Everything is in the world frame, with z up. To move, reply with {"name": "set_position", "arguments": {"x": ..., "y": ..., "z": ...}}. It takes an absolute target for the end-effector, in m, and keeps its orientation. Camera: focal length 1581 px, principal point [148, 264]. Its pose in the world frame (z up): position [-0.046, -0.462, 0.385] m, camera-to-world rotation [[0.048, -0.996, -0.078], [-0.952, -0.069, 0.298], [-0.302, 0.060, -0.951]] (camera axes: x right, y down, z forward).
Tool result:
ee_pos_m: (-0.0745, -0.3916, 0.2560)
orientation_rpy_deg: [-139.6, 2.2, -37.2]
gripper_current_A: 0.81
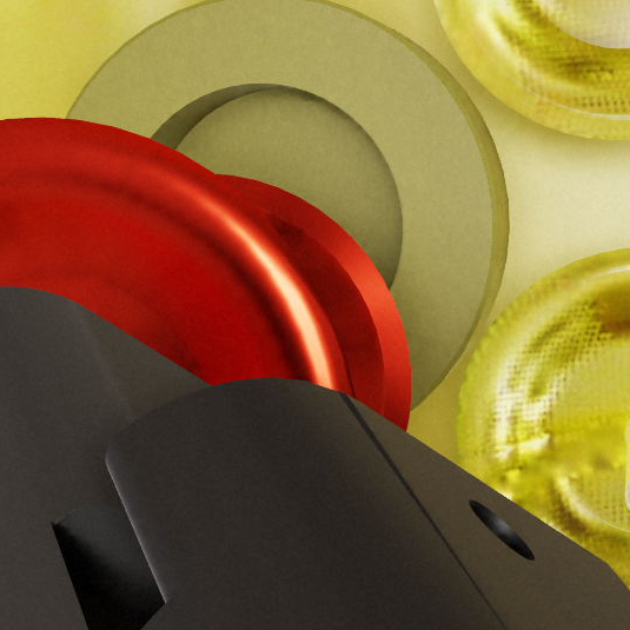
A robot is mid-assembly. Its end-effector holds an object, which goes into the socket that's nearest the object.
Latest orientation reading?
[-139.6, 2.2, -37.2]

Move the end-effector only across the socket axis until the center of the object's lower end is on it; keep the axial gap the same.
{"name": "set_position", "arguments": {"x": -0.0566, "y": -0.3707, "z": 0.2560}}

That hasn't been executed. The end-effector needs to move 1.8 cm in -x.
{"name": "set_position", "arguments": {"x": -0.0925, "y": -0.3916, "z": 0.2560}}
